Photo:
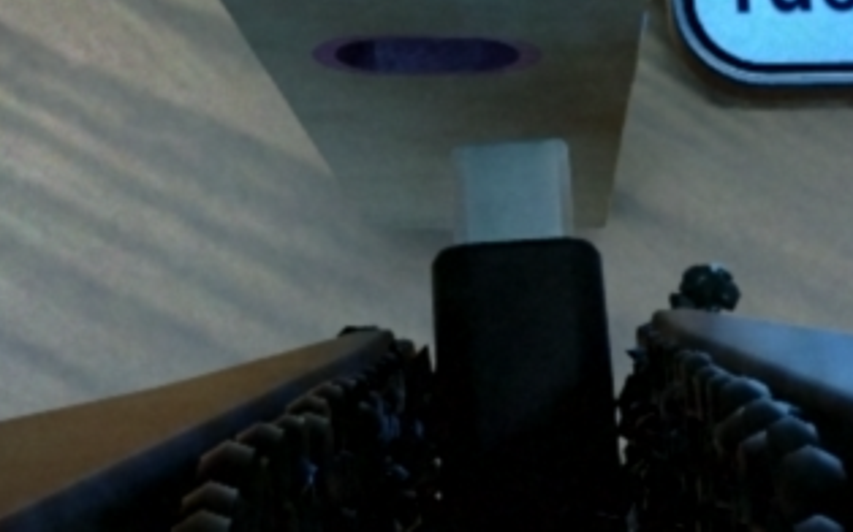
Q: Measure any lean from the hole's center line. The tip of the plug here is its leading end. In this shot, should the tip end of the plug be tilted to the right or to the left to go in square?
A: It should be tilted to the right.
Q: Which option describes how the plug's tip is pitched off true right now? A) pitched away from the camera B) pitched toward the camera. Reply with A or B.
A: A
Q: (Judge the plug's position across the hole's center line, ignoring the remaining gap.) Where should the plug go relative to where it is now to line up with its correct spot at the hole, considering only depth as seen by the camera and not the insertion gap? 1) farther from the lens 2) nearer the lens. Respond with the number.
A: 2
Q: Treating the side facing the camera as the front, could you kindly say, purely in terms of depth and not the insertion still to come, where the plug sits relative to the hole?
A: Behind it
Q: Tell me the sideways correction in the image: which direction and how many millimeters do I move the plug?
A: Left, 6 mm
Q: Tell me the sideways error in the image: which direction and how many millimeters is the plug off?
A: Right, 6 mm
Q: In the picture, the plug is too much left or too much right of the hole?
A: Too much right
